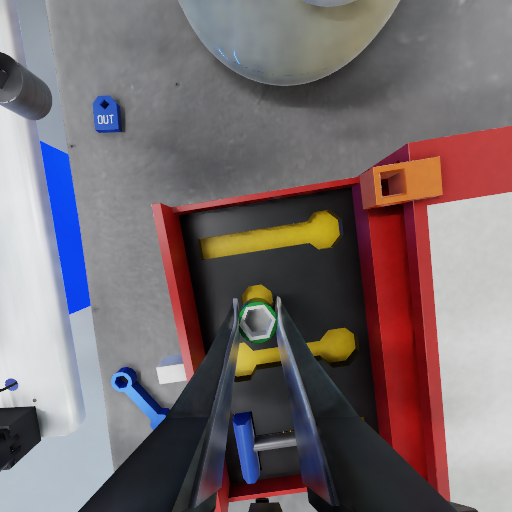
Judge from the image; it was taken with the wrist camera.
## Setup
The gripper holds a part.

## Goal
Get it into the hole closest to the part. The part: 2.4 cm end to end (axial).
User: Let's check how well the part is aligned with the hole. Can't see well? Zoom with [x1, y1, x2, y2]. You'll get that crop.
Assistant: [210, 250, 310, 350]
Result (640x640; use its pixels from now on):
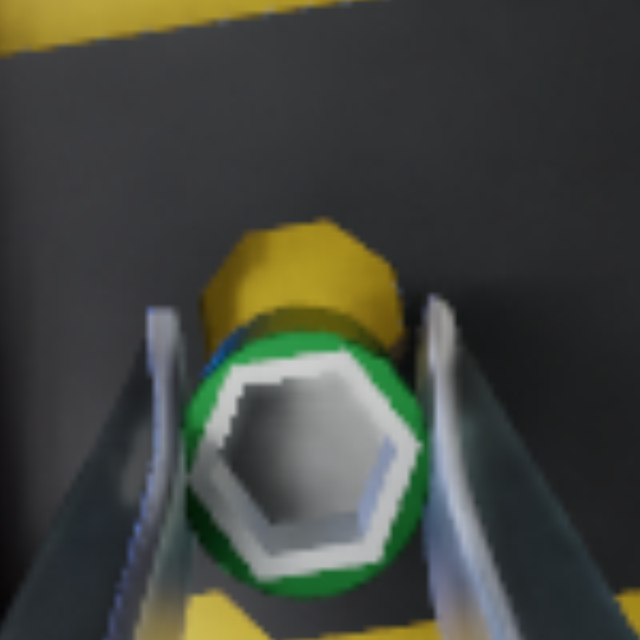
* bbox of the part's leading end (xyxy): [199, 304, 405, 517]
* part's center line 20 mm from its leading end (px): [303, 452]
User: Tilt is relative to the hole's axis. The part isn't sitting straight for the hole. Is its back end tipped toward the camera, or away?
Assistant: Toward
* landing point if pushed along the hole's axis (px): [301, 354]
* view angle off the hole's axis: 19°
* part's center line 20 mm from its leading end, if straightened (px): [303, 503]
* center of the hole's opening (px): [301, 324]
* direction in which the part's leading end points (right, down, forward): [0.00, 0.14, 0.99]
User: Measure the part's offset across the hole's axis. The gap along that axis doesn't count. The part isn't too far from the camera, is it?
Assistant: Yes, it is.
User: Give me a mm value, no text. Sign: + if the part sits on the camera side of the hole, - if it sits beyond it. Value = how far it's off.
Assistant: -3.7
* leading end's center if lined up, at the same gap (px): [302, 375]
